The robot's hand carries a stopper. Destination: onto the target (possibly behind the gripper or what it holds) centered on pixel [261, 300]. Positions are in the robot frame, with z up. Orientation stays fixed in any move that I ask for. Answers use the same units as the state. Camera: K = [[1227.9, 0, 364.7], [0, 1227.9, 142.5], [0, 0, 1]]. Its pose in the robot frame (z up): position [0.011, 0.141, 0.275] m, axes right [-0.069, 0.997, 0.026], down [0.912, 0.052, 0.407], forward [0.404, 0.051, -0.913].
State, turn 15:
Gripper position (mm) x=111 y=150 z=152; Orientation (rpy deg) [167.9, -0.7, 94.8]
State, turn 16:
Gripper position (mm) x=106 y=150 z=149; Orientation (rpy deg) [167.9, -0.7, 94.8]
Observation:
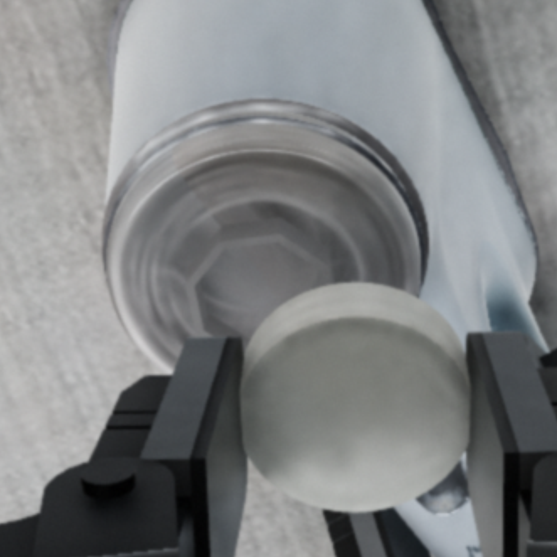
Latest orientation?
[167.9, -0.7, 94.8]
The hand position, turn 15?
x=111 y=150 z=152
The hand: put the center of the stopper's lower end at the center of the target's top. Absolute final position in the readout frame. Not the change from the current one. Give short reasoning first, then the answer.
Now at x=106 y=150 z=149
Move by x=9 y=-14 z=-35
x: 106 + 9 = 115
y: 150 - 14 = 136
z: 149 - 35 = 114
=> x=115 y=136 z=114
